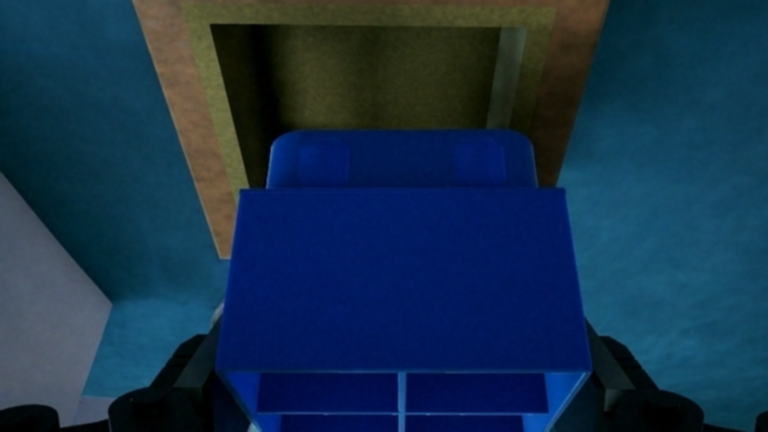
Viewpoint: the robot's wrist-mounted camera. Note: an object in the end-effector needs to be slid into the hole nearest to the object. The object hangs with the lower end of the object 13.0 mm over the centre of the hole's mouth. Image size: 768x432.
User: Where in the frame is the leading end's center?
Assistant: (401,201)
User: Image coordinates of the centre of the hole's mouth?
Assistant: (370,138)
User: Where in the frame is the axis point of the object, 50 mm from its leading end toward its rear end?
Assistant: (402,401)
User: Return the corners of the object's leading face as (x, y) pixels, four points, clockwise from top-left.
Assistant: (265,129), (538,127), (503,256), (299,256)
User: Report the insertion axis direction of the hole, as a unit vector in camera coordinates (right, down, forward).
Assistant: [0.03, -0.78, 0.62]
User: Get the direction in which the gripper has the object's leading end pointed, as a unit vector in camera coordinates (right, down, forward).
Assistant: [0.01, -0.85, 0.52]
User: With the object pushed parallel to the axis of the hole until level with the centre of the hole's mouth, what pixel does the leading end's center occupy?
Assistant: (401,163)
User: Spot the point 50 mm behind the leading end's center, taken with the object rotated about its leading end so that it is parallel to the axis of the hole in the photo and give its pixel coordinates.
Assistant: (397,391)
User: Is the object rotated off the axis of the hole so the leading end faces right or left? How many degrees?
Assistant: Left, 1 degree
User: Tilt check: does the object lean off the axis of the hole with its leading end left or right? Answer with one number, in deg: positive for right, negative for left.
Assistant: -1
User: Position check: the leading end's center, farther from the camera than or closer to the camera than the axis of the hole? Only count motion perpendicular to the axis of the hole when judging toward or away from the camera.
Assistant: Farther
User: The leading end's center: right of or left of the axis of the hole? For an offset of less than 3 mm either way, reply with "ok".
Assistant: Right
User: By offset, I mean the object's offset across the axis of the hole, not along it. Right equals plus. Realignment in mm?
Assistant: -8.2 mm
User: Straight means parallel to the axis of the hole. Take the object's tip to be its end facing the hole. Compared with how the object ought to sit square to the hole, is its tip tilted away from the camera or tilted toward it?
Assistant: Toward it
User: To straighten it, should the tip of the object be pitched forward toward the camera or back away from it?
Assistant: The tip should be pitched back away from the camera.
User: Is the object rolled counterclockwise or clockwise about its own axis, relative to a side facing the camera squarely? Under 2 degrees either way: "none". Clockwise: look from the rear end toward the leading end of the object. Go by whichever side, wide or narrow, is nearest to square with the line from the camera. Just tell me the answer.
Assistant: none
